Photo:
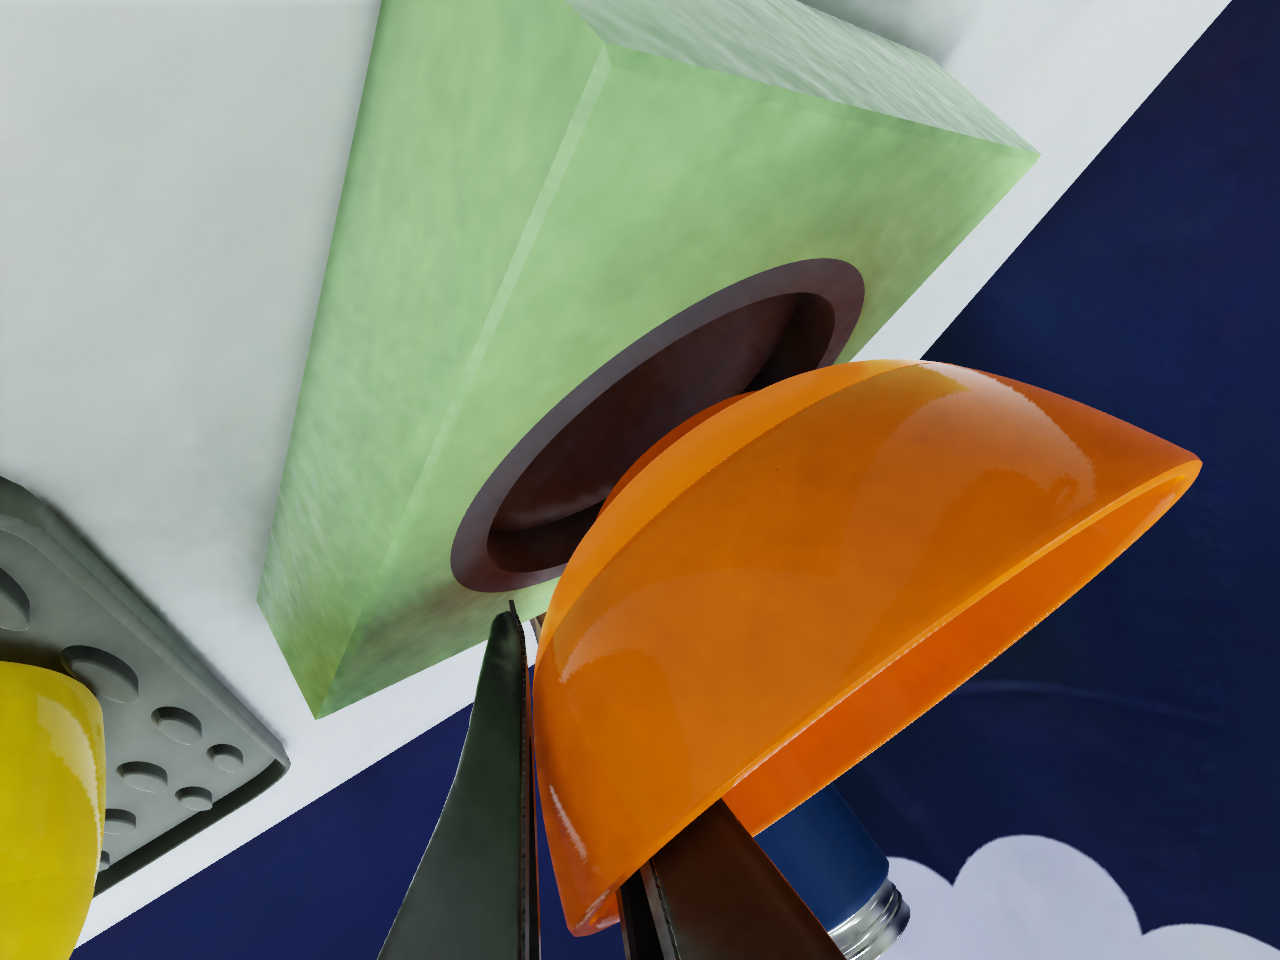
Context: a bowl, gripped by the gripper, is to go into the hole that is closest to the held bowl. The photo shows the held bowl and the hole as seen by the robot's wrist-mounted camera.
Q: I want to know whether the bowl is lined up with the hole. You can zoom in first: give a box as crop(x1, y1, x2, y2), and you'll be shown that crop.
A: crop(200, 0, 960, 760)
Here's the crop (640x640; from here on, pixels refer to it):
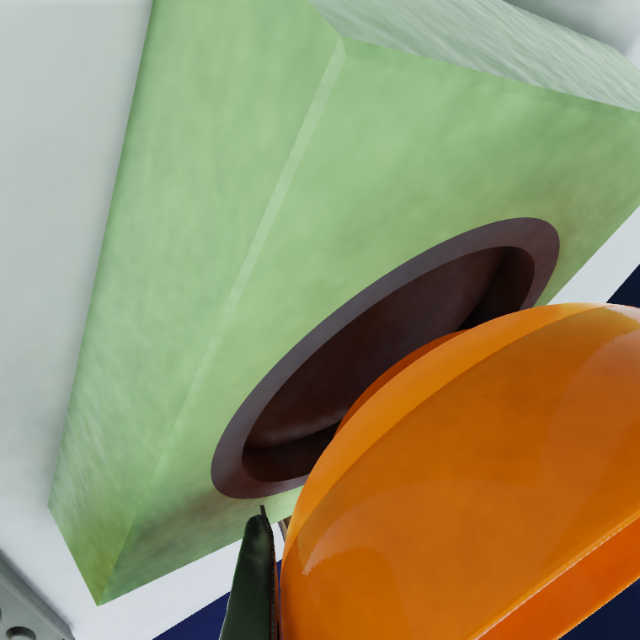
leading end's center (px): (423, 411)
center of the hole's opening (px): (395, 378)
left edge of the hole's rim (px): (260, 481)
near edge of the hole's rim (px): (350, 321)
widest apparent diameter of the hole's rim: 359 px
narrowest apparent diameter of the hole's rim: 113 px
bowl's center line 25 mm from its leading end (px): (486, 491)
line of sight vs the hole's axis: 72°
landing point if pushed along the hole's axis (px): (399, 381)
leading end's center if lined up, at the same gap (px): (419, 410)
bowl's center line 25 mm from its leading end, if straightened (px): (487, 495)
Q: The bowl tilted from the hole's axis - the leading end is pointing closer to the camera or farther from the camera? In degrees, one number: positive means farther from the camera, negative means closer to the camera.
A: 12
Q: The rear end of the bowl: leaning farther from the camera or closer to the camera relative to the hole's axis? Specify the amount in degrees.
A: 12° closer
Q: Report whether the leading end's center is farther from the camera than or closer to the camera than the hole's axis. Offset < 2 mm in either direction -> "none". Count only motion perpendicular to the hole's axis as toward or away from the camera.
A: farther
